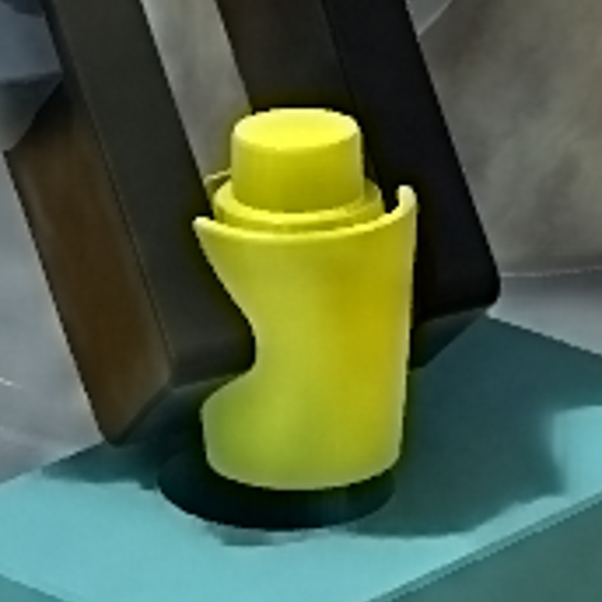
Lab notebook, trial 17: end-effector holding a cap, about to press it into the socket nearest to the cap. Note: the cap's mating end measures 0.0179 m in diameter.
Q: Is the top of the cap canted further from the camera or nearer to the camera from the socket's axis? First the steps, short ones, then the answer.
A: If it were straight, the cap would be seen about 67° from end-on
It's seen about 68° from end-on
Its top leans 68 - 67 = 1° further from the camera, so its bottom points nearer to the camera
Final answer: Further
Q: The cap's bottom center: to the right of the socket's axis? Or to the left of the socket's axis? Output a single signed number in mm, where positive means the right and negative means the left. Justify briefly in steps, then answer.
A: Bottom at (303, 454), socket at (276, 482)
Gap along the axis ≈ 2.8 mm
Pushed straight in, it lands at (302, 487)
Its miss has a component of 26.2 px to the right
Scale that way ≈ 12.73 px/mm
Offset = 26.2 / 12.73 = 2.1 mm
Final answer: 2.1
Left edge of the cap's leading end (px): (205, 456)
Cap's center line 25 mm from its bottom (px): (296, 154)
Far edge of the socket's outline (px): (278, 435)
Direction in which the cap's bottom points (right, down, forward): [0.00, 0.95, 0.30]
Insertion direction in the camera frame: [-0.06, 0.94, 0.32]
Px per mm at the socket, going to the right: 12.7
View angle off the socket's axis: 66 degrees
